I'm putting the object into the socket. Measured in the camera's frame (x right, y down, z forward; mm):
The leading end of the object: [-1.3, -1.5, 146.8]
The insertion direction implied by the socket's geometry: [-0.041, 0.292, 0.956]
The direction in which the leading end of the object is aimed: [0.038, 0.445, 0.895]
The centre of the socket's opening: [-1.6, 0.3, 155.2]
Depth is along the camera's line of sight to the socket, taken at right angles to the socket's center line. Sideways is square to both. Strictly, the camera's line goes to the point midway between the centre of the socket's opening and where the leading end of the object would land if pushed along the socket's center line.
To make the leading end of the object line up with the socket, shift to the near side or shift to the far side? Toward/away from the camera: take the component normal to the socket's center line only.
Far side
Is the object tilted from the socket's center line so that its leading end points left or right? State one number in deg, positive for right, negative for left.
5
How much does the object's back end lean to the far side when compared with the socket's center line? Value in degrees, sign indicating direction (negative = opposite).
9
